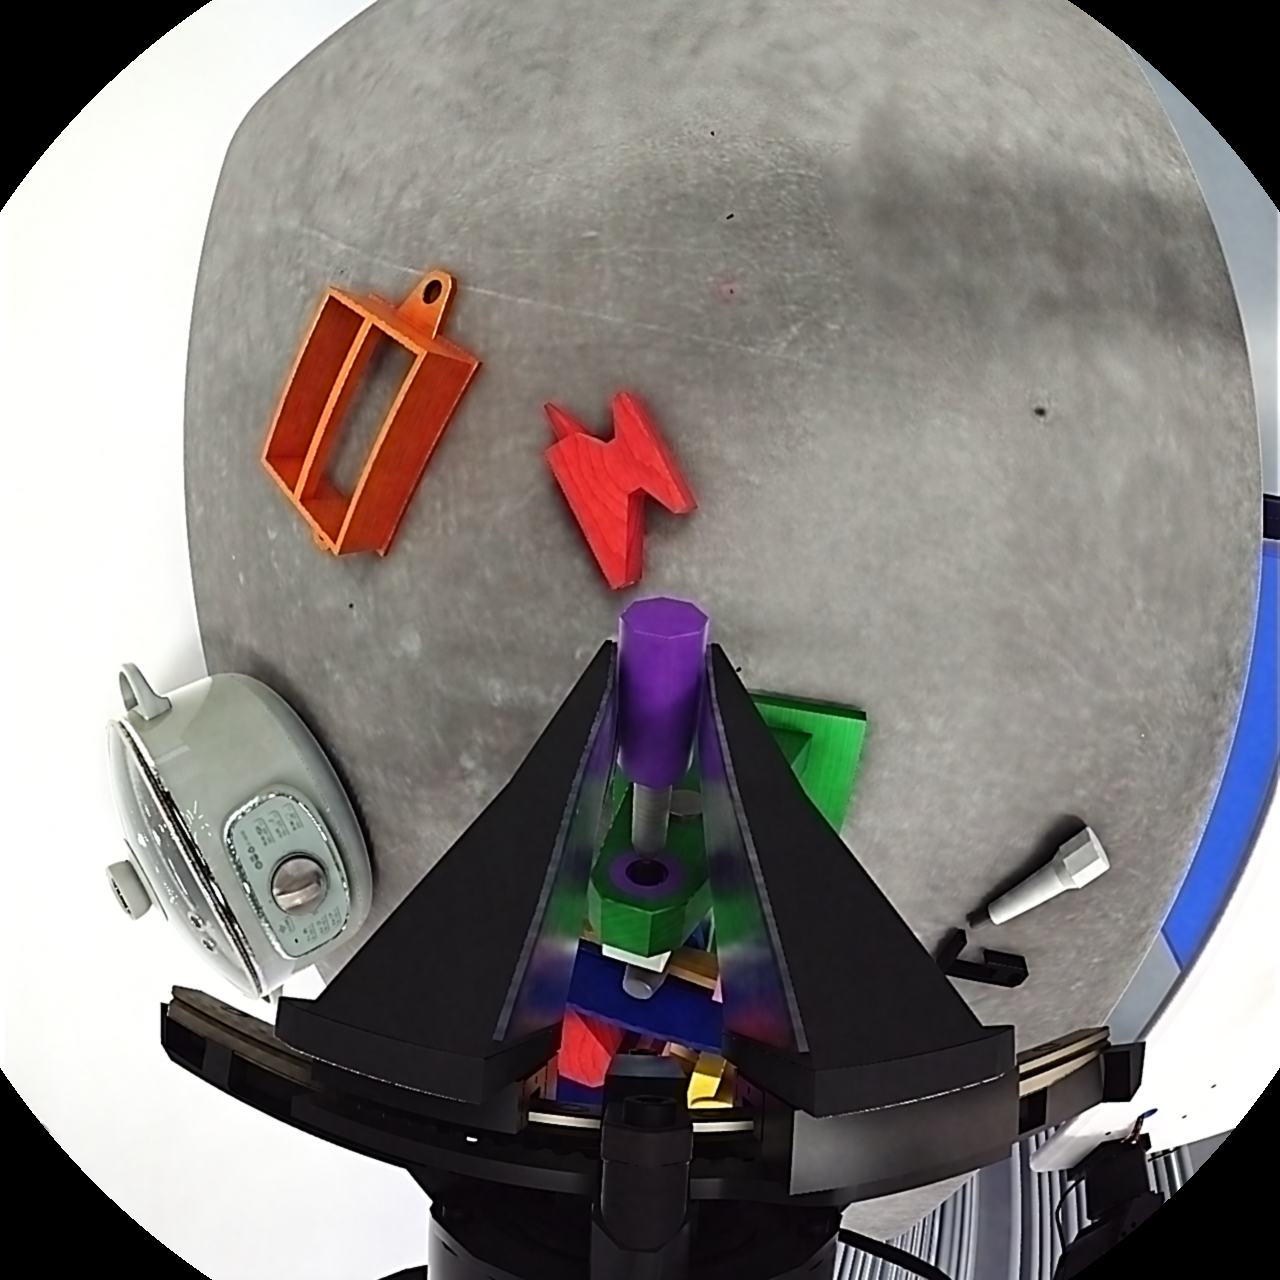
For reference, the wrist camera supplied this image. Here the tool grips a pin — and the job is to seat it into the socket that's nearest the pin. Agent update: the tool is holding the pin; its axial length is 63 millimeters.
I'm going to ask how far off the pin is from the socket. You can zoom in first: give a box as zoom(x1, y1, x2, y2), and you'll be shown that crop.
zoom(520, 720, 700, 900)
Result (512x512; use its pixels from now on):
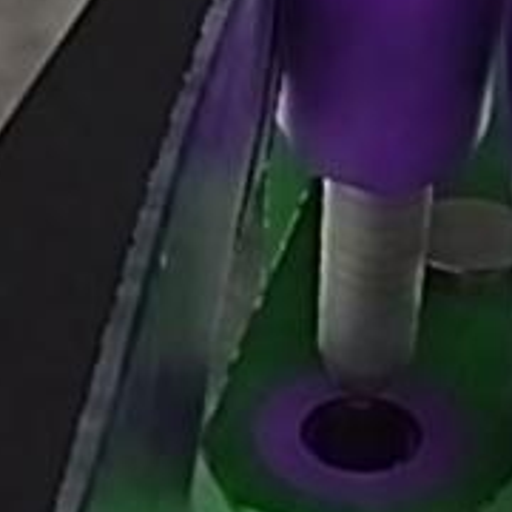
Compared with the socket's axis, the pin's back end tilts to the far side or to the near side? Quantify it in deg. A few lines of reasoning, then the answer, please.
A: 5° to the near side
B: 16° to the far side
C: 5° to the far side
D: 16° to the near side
If it were straight, the pin would be seen about 53° from end-on
It's seen about 37° from end-on
Its back end leans 53 - 37 = 16° to the near side, so its leading end points to the far side
Final answer: D
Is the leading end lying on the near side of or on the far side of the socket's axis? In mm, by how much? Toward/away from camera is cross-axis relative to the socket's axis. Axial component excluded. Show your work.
Leading end at (364, 370), socket at (361, 434)
Gap along the axis ≈ 4.3 mm
Pushed straight in, it lands at (361, 408)
Its miss has a component of 25.8 px to the far side
Scale that way ≈ 7.2 px/mm
Offset = 25.8 / 7.2 = 3.6 mm
Final answer: 3.6 mm to the far side
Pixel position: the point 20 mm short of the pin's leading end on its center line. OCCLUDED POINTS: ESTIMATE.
(376, 211)
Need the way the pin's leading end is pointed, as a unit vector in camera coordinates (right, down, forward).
[-0.04, 0.86, 0.50]
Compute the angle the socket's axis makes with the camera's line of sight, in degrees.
51
